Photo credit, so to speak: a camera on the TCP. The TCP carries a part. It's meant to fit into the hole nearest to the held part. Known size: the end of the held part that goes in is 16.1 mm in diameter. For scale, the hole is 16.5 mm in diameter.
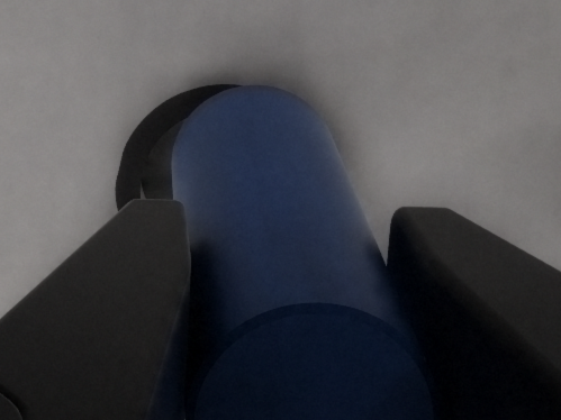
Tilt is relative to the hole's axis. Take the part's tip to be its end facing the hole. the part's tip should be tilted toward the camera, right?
no
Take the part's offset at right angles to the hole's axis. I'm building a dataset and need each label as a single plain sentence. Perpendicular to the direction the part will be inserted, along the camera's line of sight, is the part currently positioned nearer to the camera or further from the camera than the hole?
It is positioned nearer to the camera.
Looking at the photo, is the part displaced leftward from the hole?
No
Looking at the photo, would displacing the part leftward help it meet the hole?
Yes
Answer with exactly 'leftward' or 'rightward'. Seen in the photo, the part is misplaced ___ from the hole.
rightward
